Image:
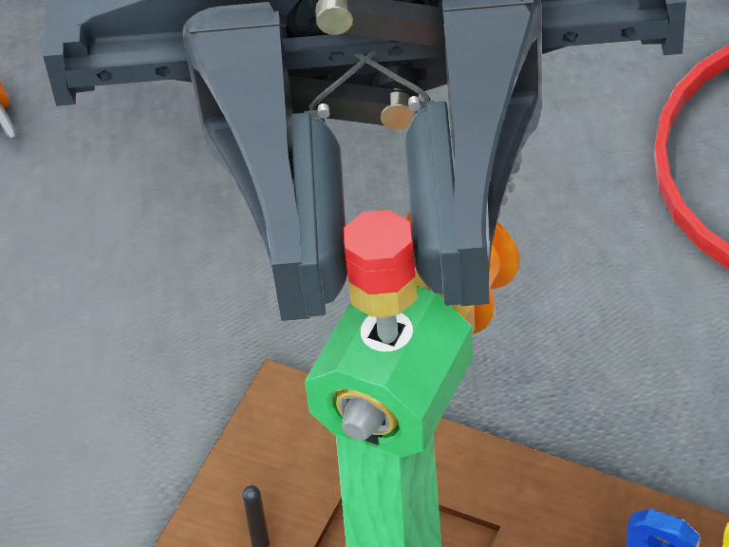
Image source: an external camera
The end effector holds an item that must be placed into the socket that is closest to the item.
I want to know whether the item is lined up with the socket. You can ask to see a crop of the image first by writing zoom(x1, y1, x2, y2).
zoom(330, 270, 500, 440)
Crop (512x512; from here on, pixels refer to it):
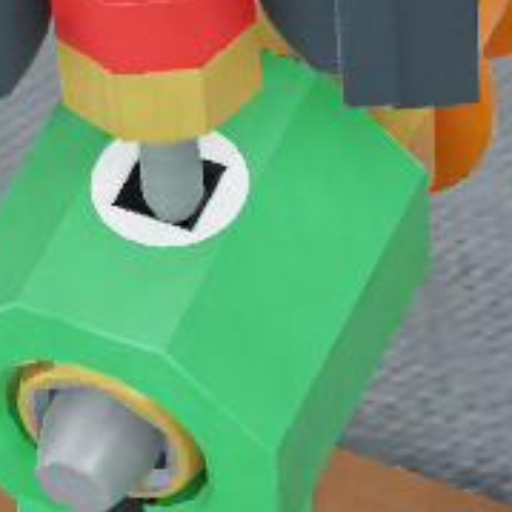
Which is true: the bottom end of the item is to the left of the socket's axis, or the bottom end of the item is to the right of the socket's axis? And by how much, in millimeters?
0.3 mm right
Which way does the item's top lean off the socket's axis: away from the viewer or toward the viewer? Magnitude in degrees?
5° away
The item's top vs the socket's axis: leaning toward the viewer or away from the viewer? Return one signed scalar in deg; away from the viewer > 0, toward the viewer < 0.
5
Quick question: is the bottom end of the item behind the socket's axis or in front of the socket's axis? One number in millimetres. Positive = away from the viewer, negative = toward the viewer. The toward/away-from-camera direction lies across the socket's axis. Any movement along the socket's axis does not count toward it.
-3.0
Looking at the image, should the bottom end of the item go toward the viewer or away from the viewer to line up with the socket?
Away
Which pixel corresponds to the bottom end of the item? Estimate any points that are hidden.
(175, 207)
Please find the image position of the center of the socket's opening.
(169, 183)
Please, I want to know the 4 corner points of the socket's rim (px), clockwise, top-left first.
(150, 141), (222, 166), (188, 226), (115, 201)
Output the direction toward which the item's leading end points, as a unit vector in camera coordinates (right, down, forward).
[0.08, 0.69, 0.72]
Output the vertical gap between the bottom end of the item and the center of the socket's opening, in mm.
0.6
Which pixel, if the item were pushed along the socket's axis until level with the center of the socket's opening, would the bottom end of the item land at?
(175, 212)
